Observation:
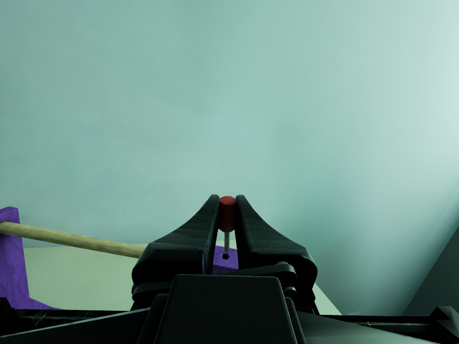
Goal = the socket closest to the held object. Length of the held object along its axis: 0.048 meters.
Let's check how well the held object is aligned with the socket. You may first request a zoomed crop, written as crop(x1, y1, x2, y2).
crop(170, 210, 270, 310)
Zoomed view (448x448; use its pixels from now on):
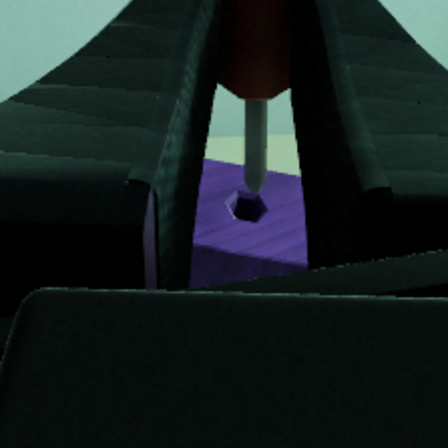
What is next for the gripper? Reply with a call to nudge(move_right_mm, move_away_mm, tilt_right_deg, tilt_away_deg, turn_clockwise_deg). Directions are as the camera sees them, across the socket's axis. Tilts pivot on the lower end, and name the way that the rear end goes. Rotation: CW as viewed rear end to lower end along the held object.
nudge(-0.8, 2.4, 10, 6, 0)
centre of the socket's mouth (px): (246, 206)
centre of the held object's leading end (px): (255, 189)
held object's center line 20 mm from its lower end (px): (256, 97)
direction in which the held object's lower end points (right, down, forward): [-0.02, 0.95, 0.32]
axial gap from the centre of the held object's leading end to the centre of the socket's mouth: 6.1 mm
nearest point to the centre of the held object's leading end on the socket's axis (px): (252, 179)
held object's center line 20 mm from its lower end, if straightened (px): (277, 94)
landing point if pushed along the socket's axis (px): (248, 216)
